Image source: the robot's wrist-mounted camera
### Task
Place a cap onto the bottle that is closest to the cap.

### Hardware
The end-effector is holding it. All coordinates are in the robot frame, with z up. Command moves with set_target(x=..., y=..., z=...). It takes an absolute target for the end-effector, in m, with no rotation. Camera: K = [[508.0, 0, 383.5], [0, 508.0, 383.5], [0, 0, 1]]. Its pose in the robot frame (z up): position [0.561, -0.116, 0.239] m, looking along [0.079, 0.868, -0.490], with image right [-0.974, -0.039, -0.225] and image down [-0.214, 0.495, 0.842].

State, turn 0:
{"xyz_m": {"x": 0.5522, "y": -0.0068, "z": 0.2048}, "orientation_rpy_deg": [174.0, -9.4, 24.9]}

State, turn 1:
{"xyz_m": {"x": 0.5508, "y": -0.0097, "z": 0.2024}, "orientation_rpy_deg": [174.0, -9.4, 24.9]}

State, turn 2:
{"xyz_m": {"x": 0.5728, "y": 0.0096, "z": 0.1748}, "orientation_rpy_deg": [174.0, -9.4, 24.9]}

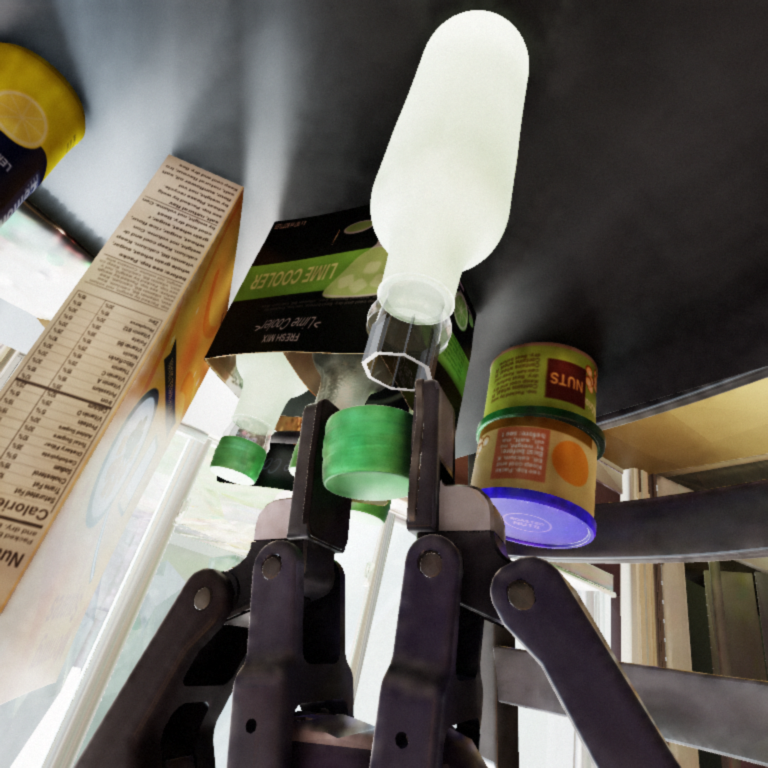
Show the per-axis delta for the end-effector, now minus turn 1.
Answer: {"x": 0.0220, "y": 0.0193, "z": -0.0276}
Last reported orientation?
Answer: [174.0, -9.4, 24.9]
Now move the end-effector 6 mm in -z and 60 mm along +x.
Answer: set_target(x=0.6328, y=0.0096, z=0.1688)
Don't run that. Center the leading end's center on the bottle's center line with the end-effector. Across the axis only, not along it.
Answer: set_target(x=0.5702, y=0.0092, z=0.1748)
